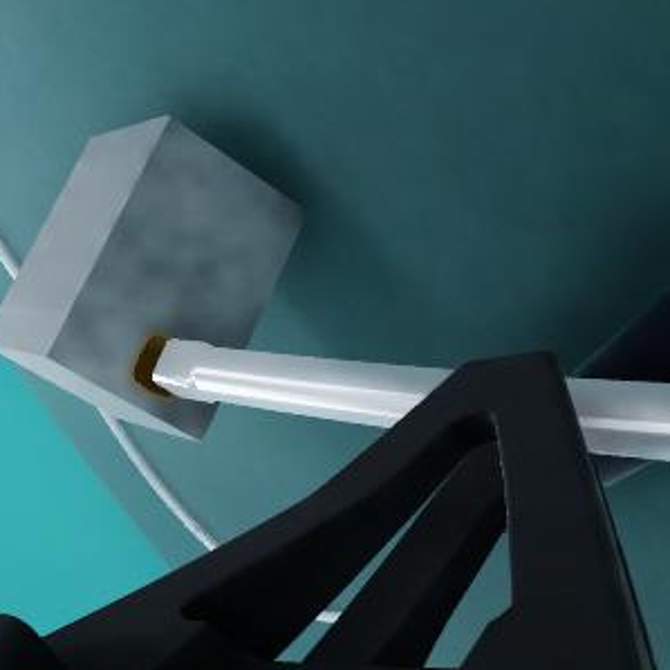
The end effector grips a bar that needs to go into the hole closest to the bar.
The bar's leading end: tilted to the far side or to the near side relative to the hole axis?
near side
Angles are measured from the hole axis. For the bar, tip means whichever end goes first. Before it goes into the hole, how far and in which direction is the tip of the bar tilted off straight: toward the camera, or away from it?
10.4° toward the camera
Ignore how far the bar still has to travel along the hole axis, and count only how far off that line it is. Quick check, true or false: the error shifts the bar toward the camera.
False
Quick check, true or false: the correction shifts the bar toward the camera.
True
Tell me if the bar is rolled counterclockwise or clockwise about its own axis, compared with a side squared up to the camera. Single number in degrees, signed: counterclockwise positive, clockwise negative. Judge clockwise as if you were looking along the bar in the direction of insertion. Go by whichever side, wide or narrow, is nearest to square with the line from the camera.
-19.1
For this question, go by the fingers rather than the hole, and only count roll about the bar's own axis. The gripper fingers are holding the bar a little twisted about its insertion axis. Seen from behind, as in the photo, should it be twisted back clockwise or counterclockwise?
Clockwise
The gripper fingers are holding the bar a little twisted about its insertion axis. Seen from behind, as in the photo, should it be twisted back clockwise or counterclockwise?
Clockwise
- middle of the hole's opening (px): [162, 366]
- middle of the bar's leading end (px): [173, 367]
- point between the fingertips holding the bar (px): [523, 393]
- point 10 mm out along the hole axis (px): [185, 370]
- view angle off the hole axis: 27.4°
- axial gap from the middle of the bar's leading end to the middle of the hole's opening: 3.2 mm
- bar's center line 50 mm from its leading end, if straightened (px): [322, 390]
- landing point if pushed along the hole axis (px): [165, 366]
